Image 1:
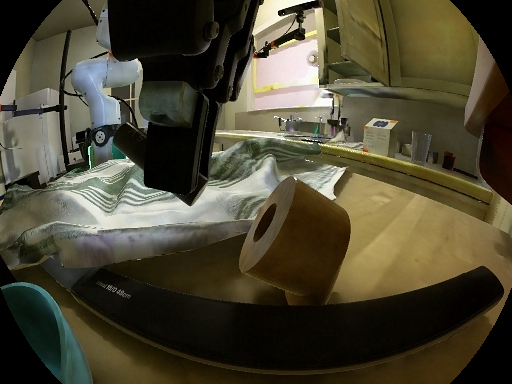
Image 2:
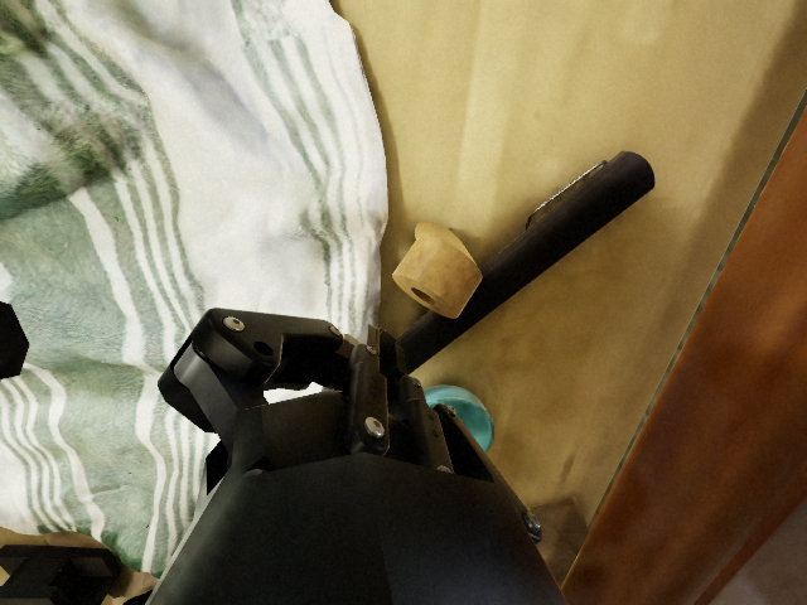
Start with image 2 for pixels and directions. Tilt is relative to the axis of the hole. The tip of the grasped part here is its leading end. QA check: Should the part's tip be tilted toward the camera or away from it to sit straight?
The tip should be tilted 6° toward the camera.
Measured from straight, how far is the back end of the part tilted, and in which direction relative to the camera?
6°, toward the camera
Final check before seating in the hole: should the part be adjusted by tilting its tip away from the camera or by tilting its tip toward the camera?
It should be adjusted by tilting its tip 6° toward the camera.
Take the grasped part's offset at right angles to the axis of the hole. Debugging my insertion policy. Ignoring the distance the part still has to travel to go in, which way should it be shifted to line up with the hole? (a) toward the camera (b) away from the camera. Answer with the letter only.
a
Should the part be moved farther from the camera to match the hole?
No
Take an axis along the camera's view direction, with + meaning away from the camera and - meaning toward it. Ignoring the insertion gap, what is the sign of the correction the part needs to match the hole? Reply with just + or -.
-
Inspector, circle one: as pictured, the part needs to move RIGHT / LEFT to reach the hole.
Right
